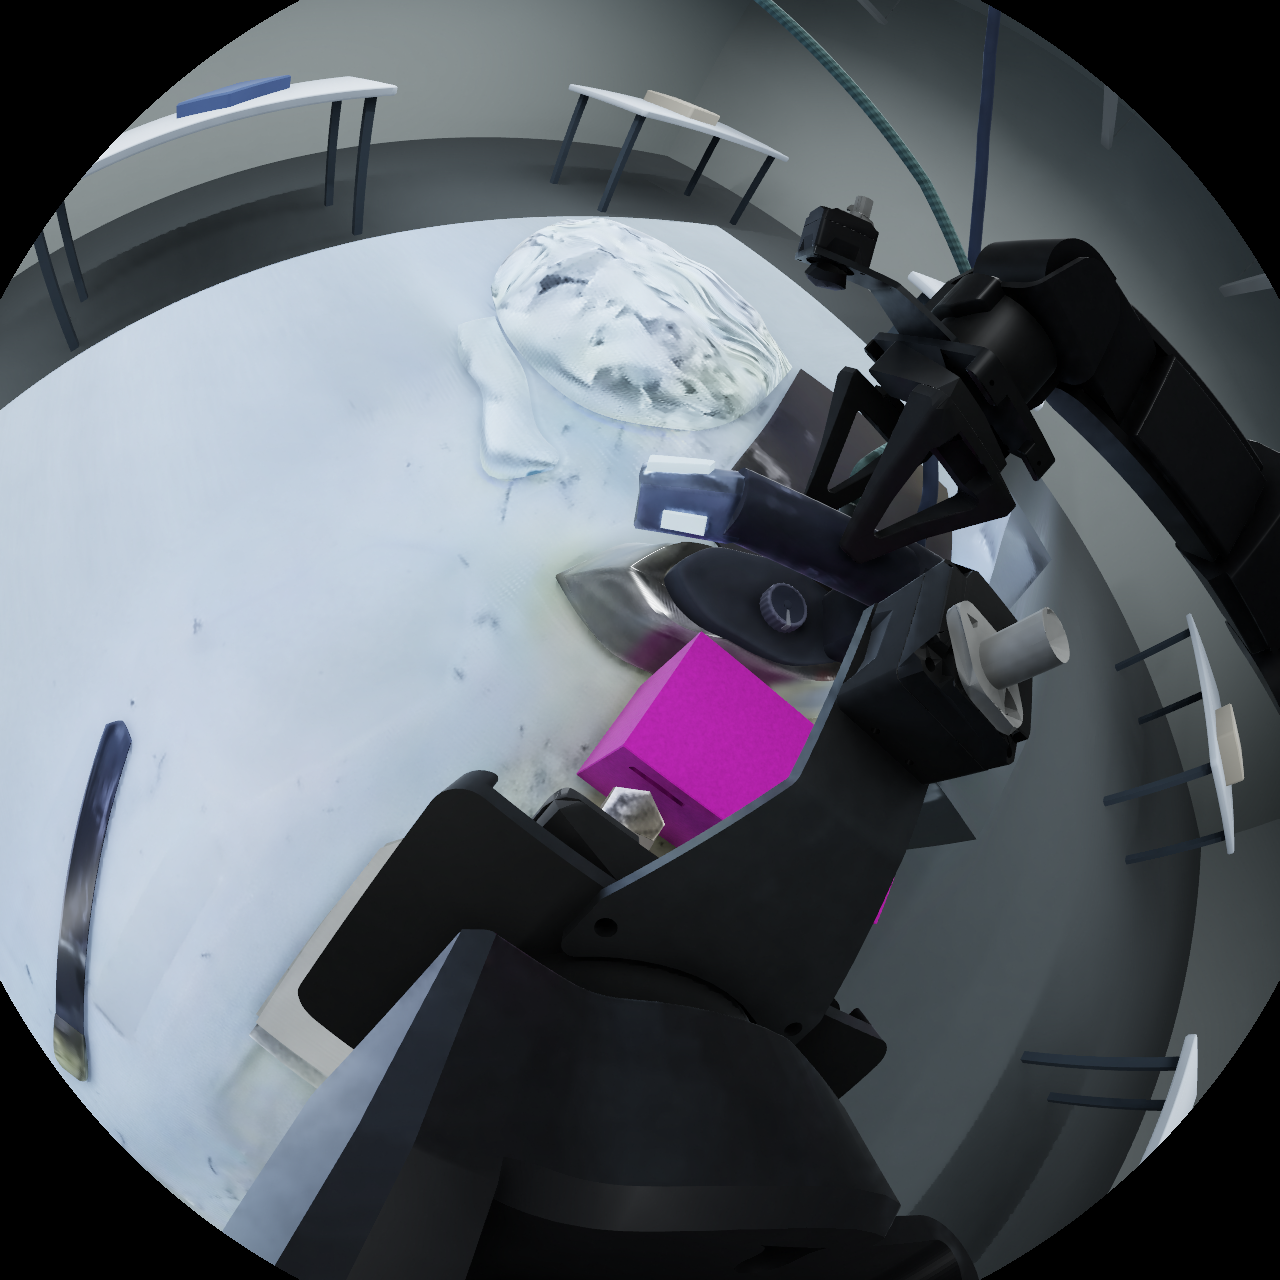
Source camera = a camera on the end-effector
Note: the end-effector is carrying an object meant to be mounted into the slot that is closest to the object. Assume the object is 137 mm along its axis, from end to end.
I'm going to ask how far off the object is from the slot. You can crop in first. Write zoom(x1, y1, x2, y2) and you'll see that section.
zoom(580, 730, 700, 850)
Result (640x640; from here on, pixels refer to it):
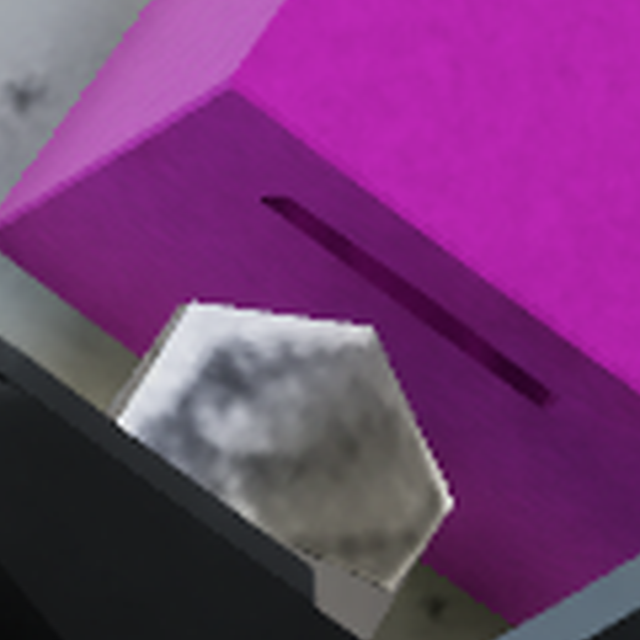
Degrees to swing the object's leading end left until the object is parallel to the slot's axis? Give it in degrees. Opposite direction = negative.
-1
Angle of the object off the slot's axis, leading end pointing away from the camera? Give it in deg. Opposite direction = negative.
3
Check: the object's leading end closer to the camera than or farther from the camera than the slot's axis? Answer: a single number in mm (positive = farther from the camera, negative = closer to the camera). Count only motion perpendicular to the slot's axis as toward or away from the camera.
-5.5
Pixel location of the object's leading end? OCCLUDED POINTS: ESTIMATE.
(366, 329)
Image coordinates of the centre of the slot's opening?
(415, 302)
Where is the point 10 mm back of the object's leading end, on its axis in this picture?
(296, 439)
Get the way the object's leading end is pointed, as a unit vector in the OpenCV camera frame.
[0.50, -0.65, 0.57]
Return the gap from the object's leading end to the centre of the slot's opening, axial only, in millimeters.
5.6 mm
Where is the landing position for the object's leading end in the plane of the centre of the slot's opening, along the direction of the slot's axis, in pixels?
(406, 268)
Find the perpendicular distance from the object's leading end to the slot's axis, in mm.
5.9 mm
